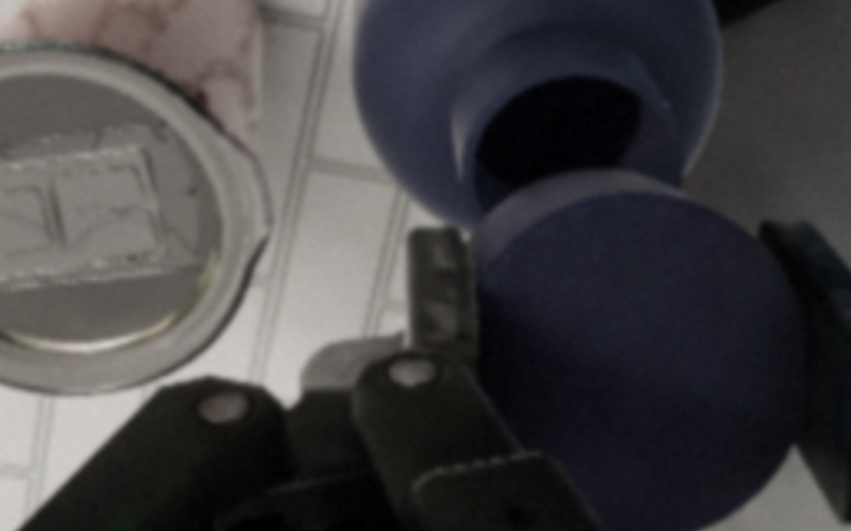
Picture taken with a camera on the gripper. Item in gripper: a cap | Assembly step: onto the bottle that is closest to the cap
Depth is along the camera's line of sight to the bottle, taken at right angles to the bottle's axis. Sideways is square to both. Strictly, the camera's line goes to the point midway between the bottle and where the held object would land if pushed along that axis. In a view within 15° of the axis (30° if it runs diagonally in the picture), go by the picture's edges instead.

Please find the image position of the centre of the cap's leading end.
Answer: (595, 319)

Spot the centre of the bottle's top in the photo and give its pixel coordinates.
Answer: (572, 169)

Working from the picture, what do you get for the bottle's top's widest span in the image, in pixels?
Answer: 228

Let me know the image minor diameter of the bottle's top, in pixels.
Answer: 201

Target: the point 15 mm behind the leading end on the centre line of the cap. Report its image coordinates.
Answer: (615, 345)

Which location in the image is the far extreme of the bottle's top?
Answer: (605, 263)

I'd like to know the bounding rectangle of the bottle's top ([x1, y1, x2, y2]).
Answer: [459, 63, 686, 268]

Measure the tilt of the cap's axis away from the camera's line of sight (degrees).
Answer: 16

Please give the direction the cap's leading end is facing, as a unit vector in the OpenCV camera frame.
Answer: [0.00, -0.05, 1.00]

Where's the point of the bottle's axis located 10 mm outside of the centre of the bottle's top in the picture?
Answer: (582, 196)

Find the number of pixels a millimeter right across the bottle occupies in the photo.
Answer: 6.2

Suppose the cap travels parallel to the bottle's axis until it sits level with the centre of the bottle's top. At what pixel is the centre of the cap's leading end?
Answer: (559, 210)

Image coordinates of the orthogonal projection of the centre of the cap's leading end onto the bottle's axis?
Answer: (611, 272)

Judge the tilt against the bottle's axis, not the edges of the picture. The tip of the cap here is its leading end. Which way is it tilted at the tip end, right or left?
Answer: left

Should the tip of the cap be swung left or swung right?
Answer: It should be swung right.

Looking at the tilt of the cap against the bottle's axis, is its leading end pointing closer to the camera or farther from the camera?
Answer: Farther

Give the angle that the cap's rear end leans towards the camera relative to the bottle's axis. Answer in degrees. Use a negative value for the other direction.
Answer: +17

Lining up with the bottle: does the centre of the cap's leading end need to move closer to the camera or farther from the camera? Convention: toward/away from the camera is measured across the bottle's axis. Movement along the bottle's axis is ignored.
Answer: Closer

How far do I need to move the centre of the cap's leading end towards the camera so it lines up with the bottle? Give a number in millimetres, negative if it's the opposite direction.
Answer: +6.2
